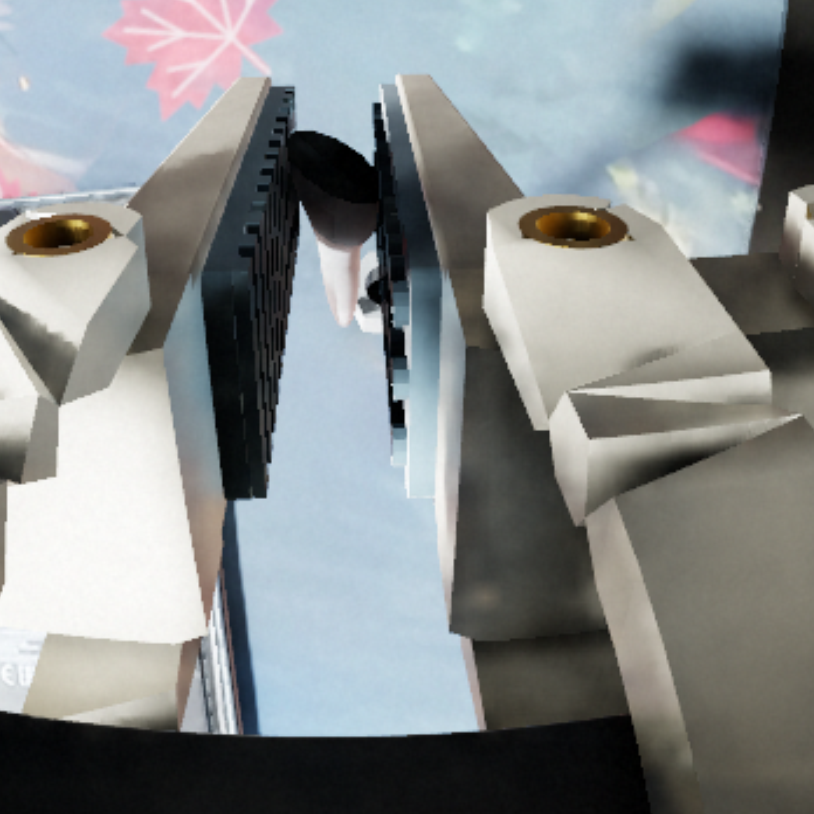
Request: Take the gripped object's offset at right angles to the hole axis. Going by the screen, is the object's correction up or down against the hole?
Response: The correction is up on the screen.
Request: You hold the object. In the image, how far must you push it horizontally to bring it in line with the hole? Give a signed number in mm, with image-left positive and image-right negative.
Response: -9 mm
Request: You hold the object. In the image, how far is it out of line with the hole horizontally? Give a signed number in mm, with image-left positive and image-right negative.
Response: +9 mm
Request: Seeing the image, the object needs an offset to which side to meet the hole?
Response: The right
